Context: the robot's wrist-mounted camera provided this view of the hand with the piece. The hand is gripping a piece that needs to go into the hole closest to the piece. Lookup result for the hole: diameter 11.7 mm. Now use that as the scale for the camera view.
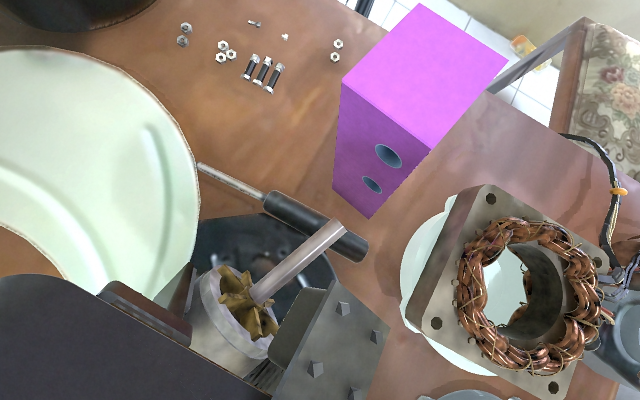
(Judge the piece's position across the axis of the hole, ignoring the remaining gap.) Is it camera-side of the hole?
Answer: No.
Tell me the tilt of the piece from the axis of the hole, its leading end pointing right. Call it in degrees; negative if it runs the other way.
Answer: 8
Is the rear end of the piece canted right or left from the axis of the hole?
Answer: left
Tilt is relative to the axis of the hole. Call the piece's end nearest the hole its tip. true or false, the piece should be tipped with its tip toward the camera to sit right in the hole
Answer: false
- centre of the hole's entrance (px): [371, 184]
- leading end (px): [341, 223]
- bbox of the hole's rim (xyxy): [363, 176, 381, 192]
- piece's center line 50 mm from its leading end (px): [266, 287]
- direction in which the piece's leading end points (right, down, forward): [0.76, -0.65, 0.01]
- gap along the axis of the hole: 24.8 mm
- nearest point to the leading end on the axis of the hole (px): [340, 220]
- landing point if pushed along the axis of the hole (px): [371, 189]
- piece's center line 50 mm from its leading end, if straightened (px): [273, 300]
